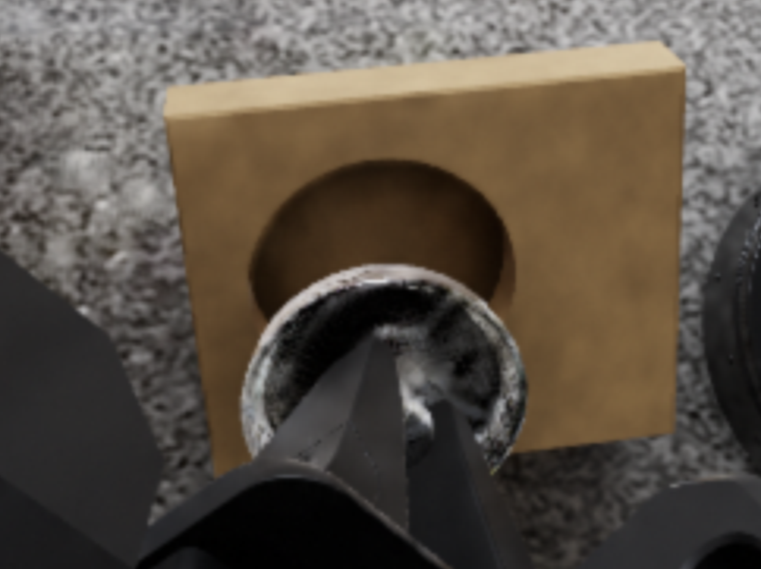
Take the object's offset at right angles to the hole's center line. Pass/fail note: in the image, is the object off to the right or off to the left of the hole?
Off to the left
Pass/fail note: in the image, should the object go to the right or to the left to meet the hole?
To the right
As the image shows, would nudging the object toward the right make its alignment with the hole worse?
No
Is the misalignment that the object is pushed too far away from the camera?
Yes
